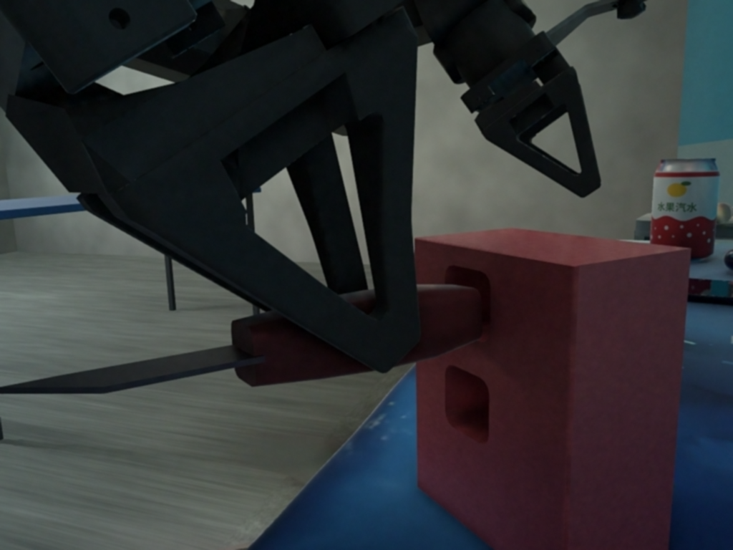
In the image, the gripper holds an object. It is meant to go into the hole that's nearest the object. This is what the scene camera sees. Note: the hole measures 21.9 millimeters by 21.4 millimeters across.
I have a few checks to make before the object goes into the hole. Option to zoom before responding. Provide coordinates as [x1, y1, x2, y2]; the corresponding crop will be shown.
[250, 170, 570, 490]
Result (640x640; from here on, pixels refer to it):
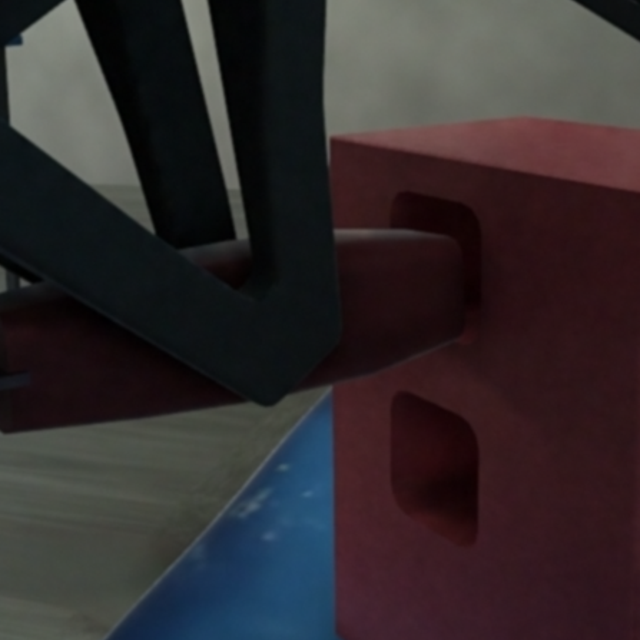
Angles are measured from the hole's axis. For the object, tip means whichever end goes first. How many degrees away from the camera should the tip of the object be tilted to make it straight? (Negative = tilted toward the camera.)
-3°
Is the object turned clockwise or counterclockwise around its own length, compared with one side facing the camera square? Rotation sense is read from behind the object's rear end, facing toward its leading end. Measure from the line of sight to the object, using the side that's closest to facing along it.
Clockwise
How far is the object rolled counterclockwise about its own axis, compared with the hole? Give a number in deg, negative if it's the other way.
4
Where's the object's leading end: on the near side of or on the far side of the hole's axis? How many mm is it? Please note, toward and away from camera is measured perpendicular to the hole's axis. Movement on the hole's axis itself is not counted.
1.6 mm to the near side
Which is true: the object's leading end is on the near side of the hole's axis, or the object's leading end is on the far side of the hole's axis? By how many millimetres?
1.6 mm to the near side
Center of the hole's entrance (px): [433, 265]
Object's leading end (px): [427, 284]
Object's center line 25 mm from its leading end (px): [289, 309]
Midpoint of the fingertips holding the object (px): [255, 352]
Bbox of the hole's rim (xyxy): [389, 186, 482, 350]
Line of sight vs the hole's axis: 53°
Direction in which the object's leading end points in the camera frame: [0.85, -0.11, 0.52]
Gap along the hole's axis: 3.0 mm
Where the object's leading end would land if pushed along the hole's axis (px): [443, 281]
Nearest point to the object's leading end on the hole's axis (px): [417, 268]
